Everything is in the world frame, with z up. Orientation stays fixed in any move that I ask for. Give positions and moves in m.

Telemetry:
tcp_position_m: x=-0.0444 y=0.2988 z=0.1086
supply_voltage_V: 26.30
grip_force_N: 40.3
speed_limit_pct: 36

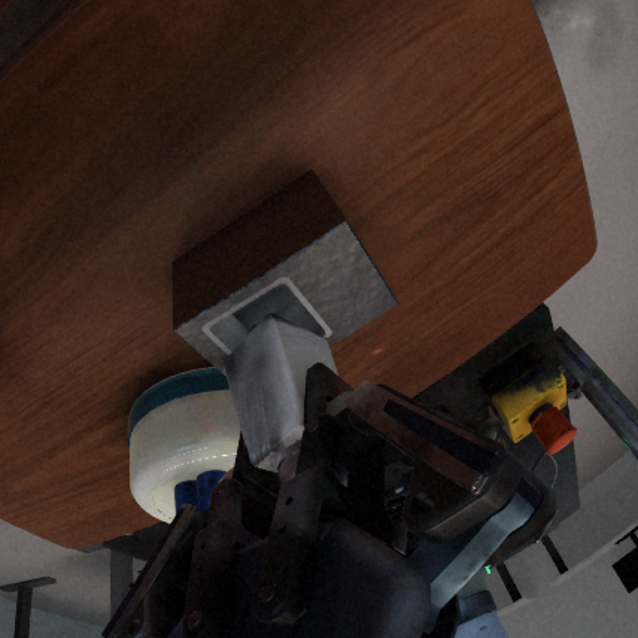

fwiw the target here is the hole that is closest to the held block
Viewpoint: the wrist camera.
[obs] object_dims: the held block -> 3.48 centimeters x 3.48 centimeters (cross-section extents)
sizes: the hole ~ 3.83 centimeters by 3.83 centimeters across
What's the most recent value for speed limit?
36%

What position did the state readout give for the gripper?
x=-0.0444 y=0.2988 z=0.1086

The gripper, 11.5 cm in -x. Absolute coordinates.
x=-0.1594 y=0.2988 z=0.1086
